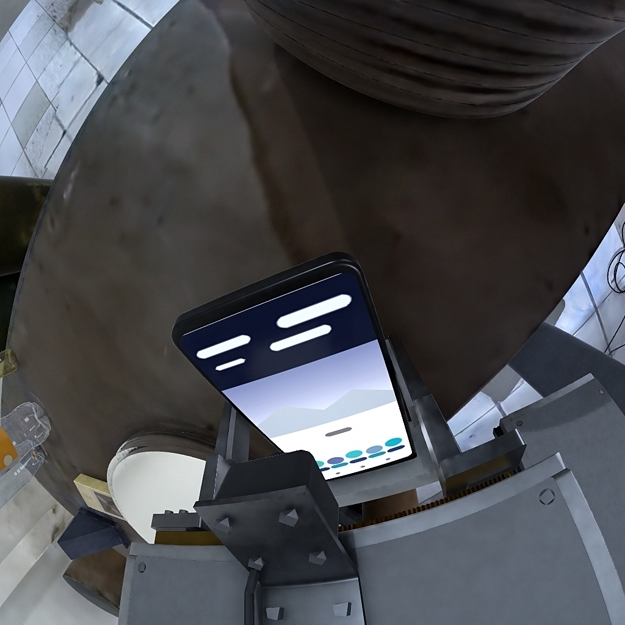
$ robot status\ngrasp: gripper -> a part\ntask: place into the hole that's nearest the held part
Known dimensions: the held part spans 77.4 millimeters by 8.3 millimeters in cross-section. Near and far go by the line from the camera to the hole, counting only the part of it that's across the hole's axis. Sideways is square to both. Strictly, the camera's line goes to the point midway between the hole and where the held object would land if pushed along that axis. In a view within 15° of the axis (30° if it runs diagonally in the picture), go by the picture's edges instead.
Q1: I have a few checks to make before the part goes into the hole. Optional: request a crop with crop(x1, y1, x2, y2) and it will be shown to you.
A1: crop(220, 200, 590, 570)
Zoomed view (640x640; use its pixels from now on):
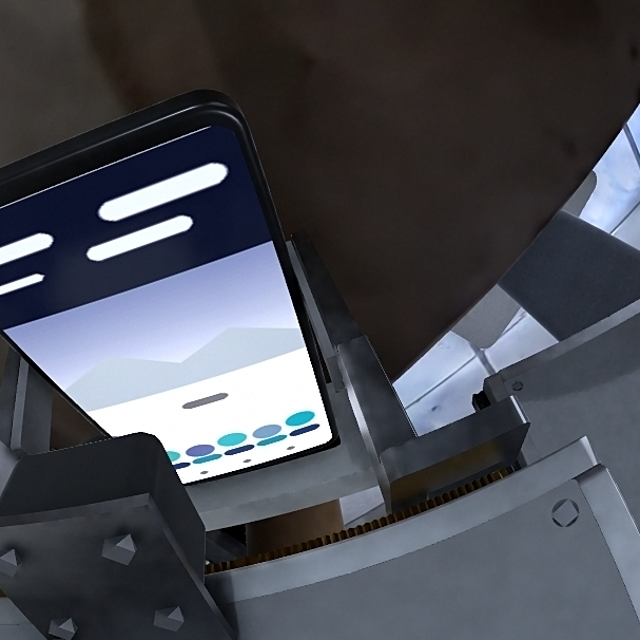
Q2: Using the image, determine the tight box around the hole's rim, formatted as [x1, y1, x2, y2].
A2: [166, 430, 340, 487]
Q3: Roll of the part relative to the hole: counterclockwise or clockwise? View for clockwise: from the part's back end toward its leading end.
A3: counterclockwise
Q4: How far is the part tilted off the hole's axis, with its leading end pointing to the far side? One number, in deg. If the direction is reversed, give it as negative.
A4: +3
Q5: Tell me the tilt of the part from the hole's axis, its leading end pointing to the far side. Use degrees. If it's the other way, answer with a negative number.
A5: +3
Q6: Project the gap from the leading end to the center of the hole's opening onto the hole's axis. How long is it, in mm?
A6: 3 mm
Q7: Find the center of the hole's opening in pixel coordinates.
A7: [251, 461]
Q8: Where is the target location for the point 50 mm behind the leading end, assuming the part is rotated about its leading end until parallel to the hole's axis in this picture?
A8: [218, 408]
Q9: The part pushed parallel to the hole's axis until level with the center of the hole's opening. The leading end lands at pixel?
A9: [252, 464]
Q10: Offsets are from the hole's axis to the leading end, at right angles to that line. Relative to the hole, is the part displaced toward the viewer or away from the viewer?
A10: Toward the viewer
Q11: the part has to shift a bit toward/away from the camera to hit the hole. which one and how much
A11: away, 2 mm
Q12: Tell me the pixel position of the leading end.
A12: [251, 461]
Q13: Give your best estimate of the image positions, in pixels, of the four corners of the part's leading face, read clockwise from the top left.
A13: [174, 473], [326, 429], [331, 445], [176, 489]
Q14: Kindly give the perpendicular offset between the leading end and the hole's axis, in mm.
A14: 2 mm
